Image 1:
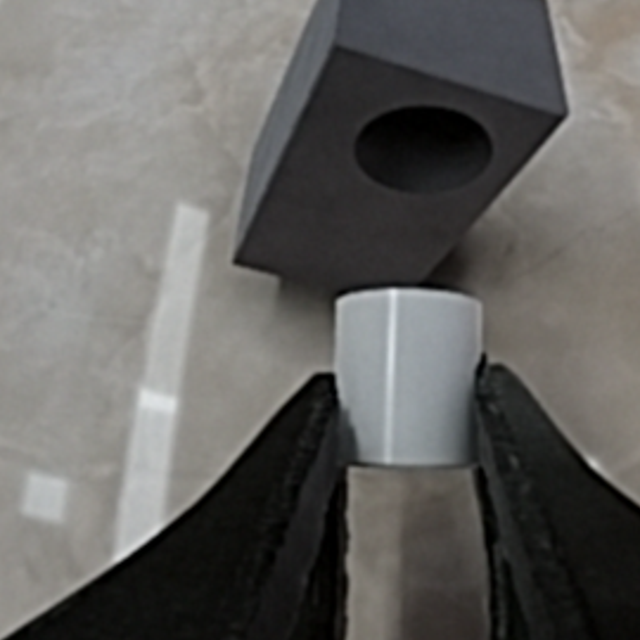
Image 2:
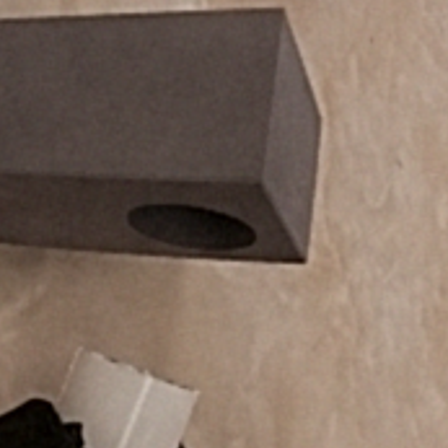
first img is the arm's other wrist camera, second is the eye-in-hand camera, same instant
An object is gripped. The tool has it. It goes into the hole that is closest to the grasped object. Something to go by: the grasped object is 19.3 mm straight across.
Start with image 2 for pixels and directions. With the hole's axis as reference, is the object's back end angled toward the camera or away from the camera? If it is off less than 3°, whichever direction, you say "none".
away
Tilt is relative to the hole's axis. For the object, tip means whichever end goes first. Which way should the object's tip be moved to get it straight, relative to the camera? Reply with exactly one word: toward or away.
away
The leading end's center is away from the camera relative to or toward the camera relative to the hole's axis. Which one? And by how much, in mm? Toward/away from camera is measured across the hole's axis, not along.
2 mm away
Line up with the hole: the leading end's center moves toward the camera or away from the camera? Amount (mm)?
2 mm toward
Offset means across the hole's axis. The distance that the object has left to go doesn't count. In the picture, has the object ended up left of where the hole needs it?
Yes
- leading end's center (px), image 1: (409, 306)
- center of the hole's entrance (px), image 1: (423, 153)
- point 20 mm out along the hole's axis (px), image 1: (423, 268)
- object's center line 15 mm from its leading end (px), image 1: (407, 415)
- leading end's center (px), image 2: (138, 370)
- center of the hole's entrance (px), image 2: (191, 228)
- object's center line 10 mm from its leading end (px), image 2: (115, 430)
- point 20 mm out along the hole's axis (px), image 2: (170, 351)
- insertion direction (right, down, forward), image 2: [0.15, -0.85, 0.50]
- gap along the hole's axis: 24 mm
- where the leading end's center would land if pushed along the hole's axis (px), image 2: (164, 227)
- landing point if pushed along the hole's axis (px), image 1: (410, 169)
